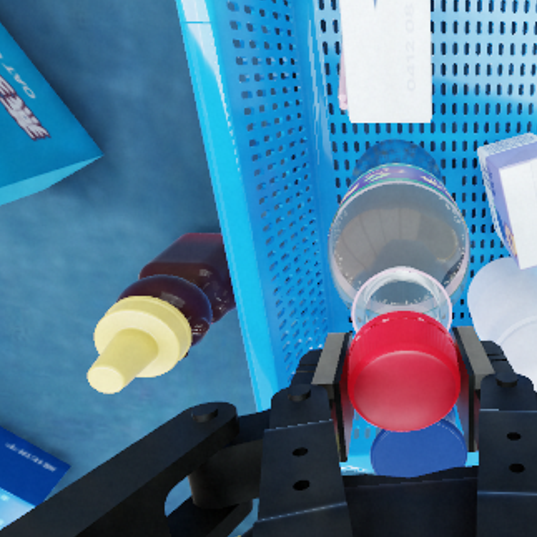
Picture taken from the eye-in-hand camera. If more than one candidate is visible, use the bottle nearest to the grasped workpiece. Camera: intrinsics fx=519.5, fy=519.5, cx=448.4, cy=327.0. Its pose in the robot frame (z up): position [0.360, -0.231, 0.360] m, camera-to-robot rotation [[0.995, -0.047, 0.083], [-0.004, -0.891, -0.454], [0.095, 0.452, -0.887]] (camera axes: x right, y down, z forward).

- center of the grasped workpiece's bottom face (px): (402, 356)
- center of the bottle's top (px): (403, 339)
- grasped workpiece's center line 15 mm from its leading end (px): (405, 388)
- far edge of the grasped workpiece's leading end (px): (404, 397)
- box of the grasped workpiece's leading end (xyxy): [349, 310, 454, 397]
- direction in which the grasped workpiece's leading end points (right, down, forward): [-0.12, -0.53, 0.84]
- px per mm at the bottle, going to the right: 3.3
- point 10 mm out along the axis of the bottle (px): (404, 356)
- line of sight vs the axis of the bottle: 28°
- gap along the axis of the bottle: 7.7 mm
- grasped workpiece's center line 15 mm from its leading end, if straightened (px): (403, 384)
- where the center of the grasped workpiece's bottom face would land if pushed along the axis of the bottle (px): (402, 343)

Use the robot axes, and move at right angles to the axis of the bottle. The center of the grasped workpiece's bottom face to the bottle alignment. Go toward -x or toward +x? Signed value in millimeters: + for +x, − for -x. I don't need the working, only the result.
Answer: 0.4

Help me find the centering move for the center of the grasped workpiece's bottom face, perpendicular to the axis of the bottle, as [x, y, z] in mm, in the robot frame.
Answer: [0.4, 1.2, 0.0]

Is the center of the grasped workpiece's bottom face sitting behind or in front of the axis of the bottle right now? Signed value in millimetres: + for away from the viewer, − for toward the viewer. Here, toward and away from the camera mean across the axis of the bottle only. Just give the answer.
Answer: 1.2

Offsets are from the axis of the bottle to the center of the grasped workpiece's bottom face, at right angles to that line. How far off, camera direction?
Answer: 1.2 mm too far from the camera.

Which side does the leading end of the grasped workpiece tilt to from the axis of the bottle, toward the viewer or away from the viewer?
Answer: toward

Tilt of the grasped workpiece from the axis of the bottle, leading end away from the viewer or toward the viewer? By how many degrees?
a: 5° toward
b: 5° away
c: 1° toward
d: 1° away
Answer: a

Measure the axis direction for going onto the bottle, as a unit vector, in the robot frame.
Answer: [0.00, 0.00, -1.00]

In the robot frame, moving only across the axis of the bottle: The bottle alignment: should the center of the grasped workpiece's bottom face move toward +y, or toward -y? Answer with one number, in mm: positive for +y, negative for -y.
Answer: 1.2
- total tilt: 5°
